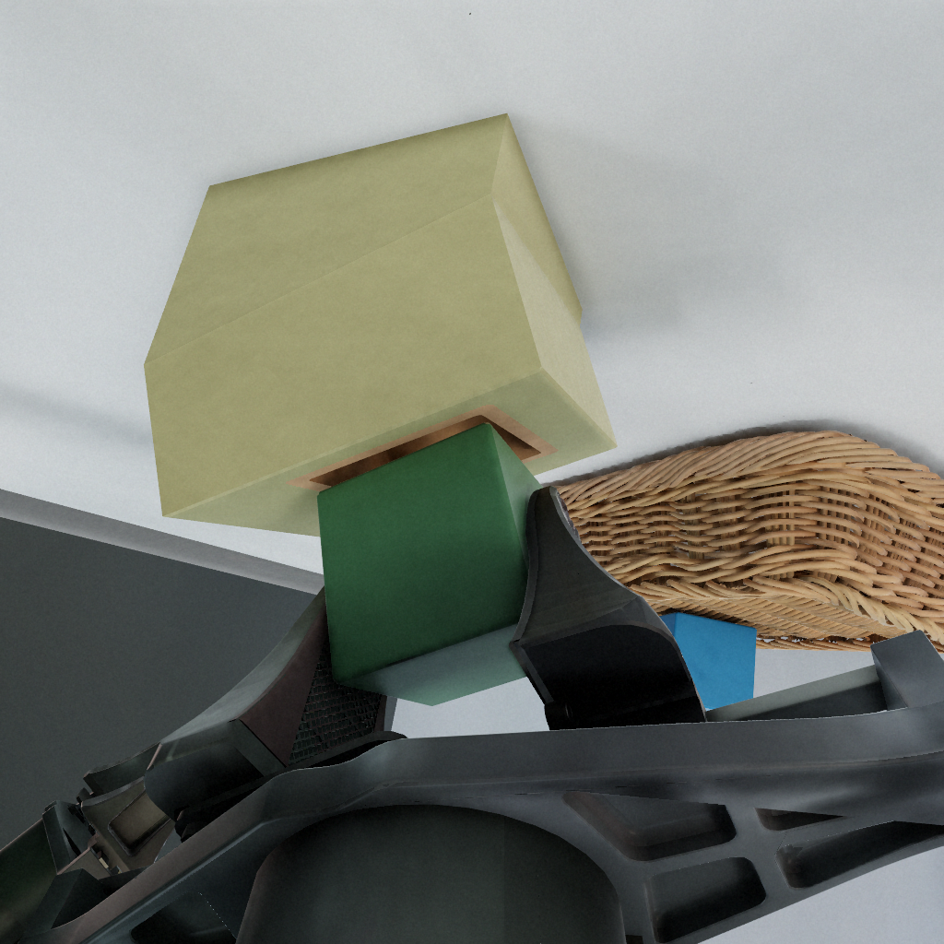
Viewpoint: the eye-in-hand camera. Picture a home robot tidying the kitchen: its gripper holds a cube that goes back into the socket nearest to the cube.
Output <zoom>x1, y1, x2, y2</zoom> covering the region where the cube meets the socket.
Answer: <zoom>210, 390, 590, 770</zoom>
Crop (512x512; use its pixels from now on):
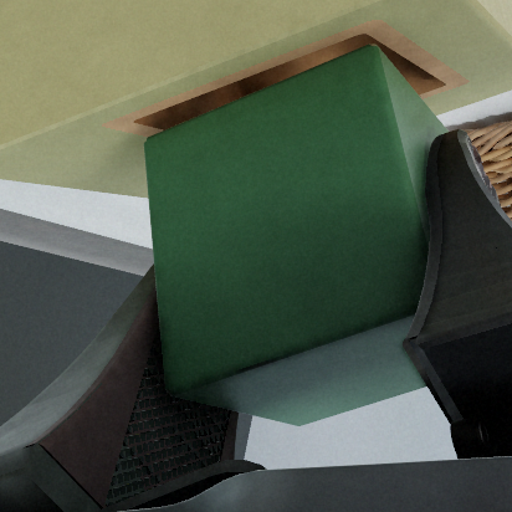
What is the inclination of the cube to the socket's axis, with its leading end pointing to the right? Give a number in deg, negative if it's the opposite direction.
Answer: 1.3
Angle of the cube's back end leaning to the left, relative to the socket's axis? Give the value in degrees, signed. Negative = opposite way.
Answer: 1.3
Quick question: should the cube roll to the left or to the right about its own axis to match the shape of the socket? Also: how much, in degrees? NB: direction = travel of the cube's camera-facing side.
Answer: 2.8° left
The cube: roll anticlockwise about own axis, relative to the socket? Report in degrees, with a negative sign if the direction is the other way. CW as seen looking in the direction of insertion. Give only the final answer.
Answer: -2.8
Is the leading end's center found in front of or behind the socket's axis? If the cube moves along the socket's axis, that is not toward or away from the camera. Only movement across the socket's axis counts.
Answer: In front
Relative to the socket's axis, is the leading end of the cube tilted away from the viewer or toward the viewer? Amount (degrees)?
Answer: 14.2° away
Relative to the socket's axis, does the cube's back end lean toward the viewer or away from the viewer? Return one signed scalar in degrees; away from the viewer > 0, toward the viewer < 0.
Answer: -14.2
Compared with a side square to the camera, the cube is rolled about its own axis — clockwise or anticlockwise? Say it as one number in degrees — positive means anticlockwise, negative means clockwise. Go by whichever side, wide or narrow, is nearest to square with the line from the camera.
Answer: 20.0
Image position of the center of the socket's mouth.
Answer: (301,102)
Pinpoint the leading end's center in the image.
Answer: (311,138)
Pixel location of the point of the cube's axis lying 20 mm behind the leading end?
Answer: (329,226)
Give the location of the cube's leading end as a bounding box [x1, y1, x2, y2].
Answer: [140, 37, 457, 214]
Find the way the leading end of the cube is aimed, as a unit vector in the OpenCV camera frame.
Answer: [-0.20, -0.84, 0.49]
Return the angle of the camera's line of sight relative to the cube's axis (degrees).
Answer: 61.5
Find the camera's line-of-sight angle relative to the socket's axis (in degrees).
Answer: 73.4
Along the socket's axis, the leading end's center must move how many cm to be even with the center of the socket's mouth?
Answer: 0.88 cm
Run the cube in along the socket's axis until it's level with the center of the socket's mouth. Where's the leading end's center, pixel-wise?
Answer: (301,98)
